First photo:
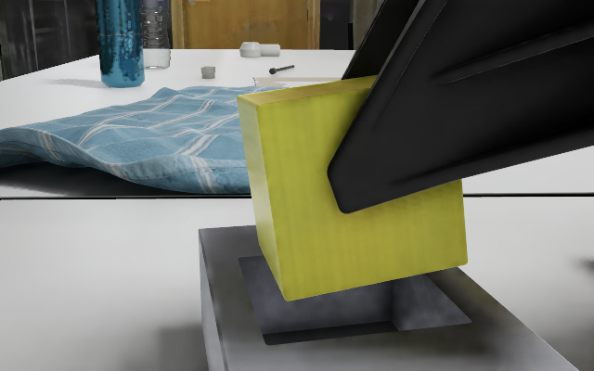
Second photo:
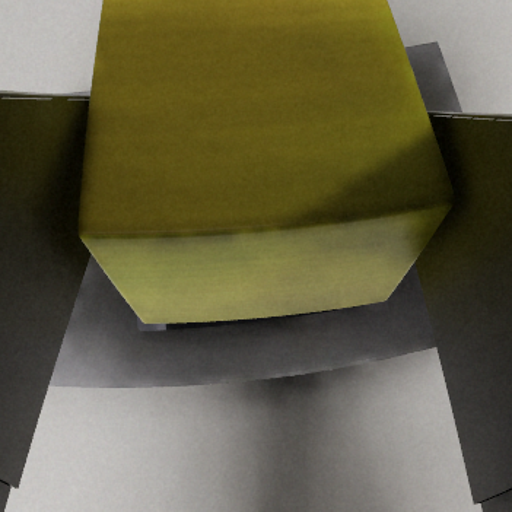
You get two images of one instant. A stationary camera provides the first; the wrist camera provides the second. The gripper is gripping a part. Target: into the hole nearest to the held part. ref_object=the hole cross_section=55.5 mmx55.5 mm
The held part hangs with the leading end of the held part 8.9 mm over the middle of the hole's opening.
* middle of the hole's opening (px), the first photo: [342, 286]
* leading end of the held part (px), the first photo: [352, 254]
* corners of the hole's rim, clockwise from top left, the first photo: [237, 257], [395, 245], [473, 322], [265, 345]
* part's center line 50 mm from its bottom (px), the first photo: [332, 86]
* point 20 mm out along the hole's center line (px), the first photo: [344, 223]
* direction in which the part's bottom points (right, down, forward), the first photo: [0.13, 0.97, 0.22]
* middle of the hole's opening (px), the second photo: [245, 208]
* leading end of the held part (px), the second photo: [254, 211]
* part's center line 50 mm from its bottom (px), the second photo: [253, 75]
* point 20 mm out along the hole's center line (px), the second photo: [236, 181]
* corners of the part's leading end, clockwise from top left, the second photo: [143, 125], [344, 110], [388, 301], [142, 324]
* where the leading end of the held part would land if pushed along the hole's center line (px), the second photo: [257, 221]
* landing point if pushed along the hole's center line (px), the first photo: [351, 282]
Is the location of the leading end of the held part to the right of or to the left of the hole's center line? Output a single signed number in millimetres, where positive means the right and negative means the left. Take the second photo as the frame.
2
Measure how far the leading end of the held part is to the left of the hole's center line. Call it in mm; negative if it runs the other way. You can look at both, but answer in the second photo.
-2
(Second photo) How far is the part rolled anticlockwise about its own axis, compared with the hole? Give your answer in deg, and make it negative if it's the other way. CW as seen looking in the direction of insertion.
-1
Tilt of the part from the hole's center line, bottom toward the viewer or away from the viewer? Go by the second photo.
toward
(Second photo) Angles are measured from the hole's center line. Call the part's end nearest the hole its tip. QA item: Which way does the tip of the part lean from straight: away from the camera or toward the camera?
The tip leans 6° toward the camera.
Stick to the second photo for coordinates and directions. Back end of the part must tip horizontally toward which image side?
Left
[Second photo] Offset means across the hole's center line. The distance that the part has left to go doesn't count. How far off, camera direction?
4 mm too close to the camera.
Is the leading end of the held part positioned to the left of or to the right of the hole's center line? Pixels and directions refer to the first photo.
right
